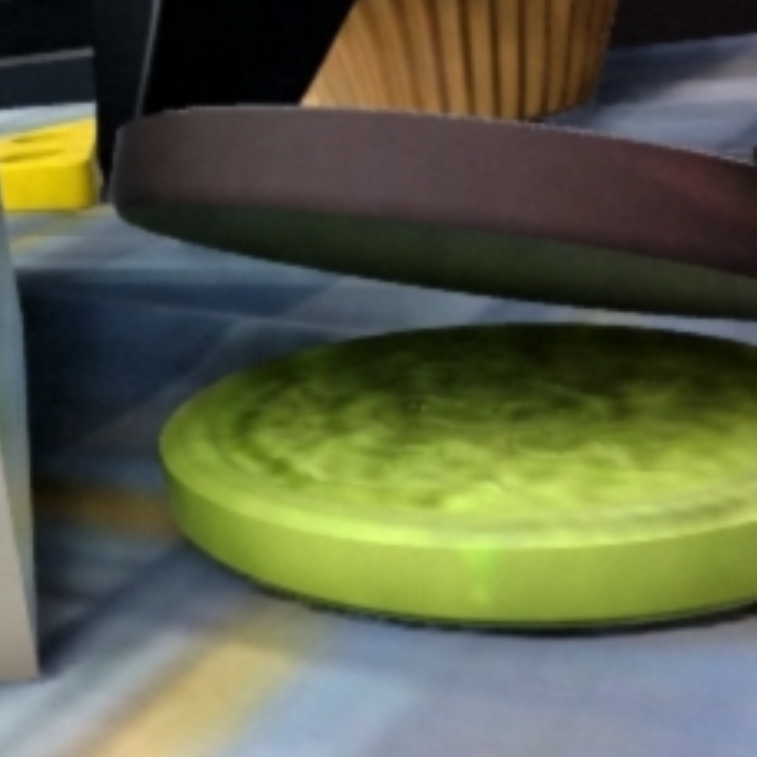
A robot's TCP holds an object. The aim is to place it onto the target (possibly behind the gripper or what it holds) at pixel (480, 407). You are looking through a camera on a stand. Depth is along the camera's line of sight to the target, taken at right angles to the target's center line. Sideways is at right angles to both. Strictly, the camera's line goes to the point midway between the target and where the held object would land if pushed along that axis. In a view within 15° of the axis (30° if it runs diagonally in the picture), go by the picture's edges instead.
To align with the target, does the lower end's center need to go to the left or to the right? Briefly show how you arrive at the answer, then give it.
Lower end at (440, 263), target at (480, 407)
Gap along the axis ≈ 11.1 mm
Pushed straight on, it lands at (463, 420)
Its miss has a component of 18.9 px to the left
Scale that way ≈ 16.16 px/mm
Offset = 18.9 / 16.16 = 1.2 mm
So: right
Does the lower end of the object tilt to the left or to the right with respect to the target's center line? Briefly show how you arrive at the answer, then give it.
Lower end at (440, 263)
10 mm back along its center line: (459, 120)
If it were straight, that would be at (420, 120)
The difference has a component of 39.2 px to the right
At about 16.4 px/mm, that's 39.2 / 16.4 = 2.4 mm
Its tail end leans asin(2.4 / 10) = 14° that way, so its lower end points to the left
So: left
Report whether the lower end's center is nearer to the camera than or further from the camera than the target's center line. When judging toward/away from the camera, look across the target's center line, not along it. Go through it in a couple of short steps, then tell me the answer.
Lower end at (440, 263), target at (480, 407)
Gap along the axis ≈ 11.1 mm
Pushed straight on, it lands at (463, 420)
Its miss has a component of 12.9 px nearer to the camera
Scale that way ≈ 4.72 px/mm
Offset = 12.9 / 4.72 = 2.7 mm
So: nearer
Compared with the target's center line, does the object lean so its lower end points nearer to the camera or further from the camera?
nearer
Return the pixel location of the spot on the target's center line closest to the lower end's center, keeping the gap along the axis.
(458, 253)
